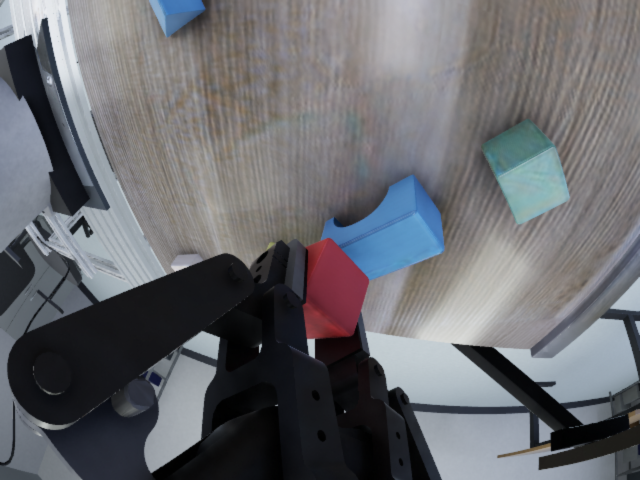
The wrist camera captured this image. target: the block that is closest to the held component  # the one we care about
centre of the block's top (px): (377, 256)
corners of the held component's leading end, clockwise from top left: (285, 253), (329, 234), (371, 278), (325, 290)
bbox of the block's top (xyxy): [314, 210, 445, 289]
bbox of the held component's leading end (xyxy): [285, 234, 371, 290]
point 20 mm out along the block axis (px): (373, 289)
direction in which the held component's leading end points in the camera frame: [0.34, -0.68, 0.65]
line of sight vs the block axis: 47.4 degrees
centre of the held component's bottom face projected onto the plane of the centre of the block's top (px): (333, 244)

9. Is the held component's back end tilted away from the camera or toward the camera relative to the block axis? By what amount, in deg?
away, 1.4 degrees

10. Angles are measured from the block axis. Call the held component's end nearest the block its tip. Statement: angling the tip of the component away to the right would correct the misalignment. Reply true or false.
false

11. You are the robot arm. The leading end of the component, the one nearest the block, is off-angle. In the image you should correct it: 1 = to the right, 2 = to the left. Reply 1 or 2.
2

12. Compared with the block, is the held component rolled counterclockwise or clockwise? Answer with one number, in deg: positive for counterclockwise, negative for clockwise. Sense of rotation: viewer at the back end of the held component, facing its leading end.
0.1

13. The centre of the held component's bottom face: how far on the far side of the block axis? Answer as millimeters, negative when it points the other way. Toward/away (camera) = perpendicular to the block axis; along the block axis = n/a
-2.9

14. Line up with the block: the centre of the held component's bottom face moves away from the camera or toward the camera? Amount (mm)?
away, 2.9 mm

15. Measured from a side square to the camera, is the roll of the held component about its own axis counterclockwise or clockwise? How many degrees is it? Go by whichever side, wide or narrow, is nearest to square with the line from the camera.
clockwise, 33.0 degrees
